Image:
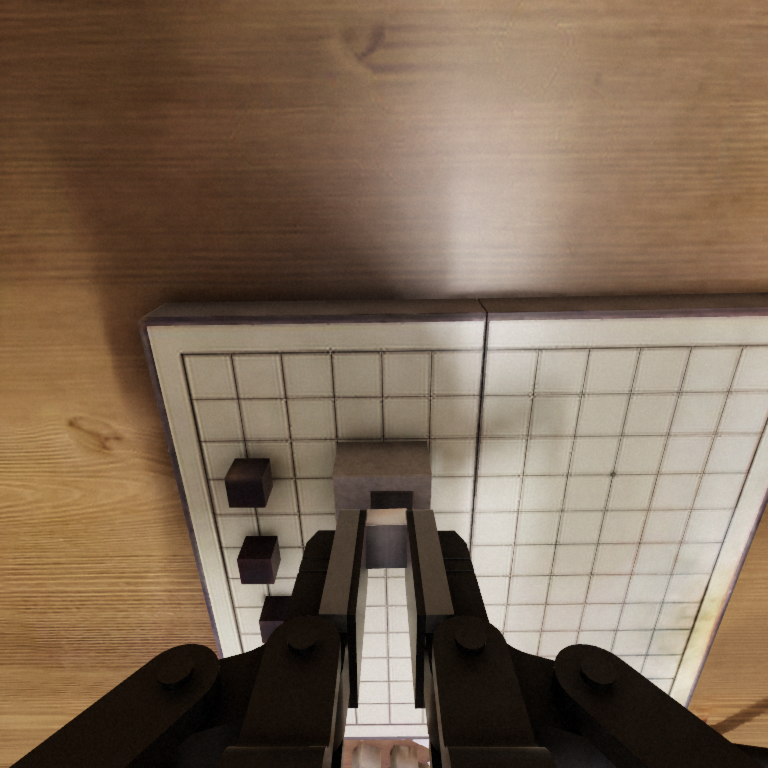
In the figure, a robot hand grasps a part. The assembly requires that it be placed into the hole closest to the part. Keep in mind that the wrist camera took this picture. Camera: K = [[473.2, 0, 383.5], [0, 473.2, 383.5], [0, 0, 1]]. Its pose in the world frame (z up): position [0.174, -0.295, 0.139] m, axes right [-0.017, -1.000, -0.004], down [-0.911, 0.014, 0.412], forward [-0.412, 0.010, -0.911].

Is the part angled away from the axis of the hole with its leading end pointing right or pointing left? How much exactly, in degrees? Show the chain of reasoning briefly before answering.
Leading end at [386, 528]
10 mm back along its center line: [386, 545]
If it were straight, that would be at [386, 557]
The difference has a component of 0.1 px left
At about 4.12 px/mm, that's 0.1 / 4.12 = 0.0 mm
Its back end leans asin(0.0 / 10) = 0° that way
Answer: 0 degrees

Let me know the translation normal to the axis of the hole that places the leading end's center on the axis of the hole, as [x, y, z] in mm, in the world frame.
[0.3, -1.5, 0.0]

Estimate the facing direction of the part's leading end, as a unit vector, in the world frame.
[-0.31, 0.00, -0.95]

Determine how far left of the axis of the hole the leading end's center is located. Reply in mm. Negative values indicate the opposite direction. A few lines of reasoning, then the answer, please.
Leading end at [386, 528], hole at [391, 508]
Gap along the axis ≈ 7.7 mm
Pushed straight in, it lands at [386, 509]
Its miss has a component of 5.5 px left
Scale that way ≈ 3.61 px/mm
Offset = 5.5 / 3.61 = 1.5 mm
Answer: 1.5

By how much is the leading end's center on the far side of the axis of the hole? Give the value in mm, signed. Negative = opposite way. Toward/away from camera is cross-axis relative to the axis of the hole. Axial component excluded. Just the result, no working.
0.3

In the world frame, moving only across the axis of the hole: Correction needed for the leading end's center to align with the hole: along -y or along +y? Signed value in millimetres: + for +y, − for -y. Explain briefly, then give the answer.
Move right ≈ 1.5 mm, along [-0.01, -1.00, 0.00]
Move farther from the camera ≈ -0.3 mm, along [-1.00, 0.01, 0.00]
y: 1.5 × -1.0 + -0.3 × 0.01 = -1.5 mm
Answer: -1.5

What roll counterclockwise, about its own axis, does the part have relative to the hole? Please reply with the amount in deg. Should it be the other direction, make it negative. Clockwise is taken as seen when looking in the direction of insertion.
1

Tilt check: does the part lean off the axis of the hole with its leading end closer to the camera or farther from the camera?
farther

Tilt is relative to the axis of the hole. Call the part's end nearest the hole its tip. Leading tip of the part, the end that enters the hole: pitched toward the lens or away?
Away

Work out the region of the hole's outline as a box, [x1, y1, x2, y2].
[369, 490, 414, 526]

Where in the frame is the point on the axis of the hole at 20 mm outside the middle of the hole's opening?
[392, 563]

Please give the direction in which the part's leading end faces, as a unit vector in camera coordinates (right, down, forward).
[0.01, -0.11, 0.99]

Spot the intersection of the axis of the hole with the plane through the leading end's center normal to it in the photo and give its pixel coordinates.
[392, 527]
